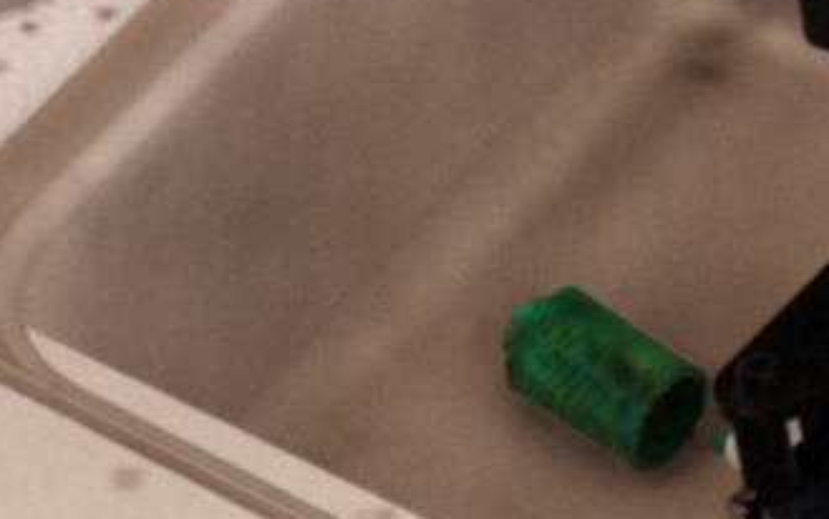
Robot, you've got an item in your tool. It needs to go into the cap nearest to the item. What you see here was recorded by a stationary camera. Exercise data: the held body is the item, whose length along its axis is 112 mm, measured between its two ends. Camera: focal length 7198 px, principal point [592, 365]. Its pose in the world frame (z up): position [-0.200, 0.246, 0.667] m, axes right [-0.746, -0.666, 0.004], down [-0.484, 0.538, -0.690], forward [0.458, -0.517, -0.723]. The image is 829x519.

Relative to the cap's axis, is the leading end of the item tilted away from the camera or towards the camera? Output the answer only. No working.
Away

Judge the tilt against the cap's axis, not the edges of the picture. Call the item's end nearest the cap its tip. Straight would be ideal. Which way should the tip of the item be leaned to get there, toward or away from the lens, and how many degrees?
Toward the lens, 16°

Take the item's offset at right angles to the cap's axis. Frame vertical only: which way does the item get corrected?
Toward the bottom

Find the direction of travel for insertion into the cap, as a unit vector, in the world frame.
[1.00, 0.00, 0.00]

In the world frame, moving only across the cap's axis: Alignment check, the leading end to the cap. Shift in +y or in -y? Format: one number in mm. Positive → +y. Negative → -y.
2

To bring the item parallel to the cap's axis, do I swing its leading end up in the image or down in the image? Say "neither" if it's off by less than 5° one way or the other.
Up

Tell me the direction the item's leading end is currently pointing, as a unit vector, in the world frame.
[0.94, 0.00, -0.33]

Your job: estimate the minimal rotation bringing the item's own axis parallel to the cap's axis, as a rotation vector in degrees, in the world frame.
[0, -19, 0]

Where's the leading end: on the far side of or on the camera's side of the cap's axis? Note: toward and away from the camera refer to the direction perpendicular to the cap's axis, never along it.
Far side

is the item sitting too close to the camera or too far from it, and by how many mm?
too far from the camera, 1 mm
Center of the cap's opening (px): [670, 420]
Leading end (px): [718, 439]
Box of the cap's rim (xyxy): [636, 376, 703, 464]
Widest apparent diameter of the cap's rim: 101 px
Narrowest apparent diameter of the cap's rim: 45 px
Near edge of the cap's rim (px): [651, 408]
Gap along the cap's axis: 7 mm
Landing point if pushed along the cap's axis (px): [679, 414]
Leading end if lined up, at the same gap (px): [708, 445]
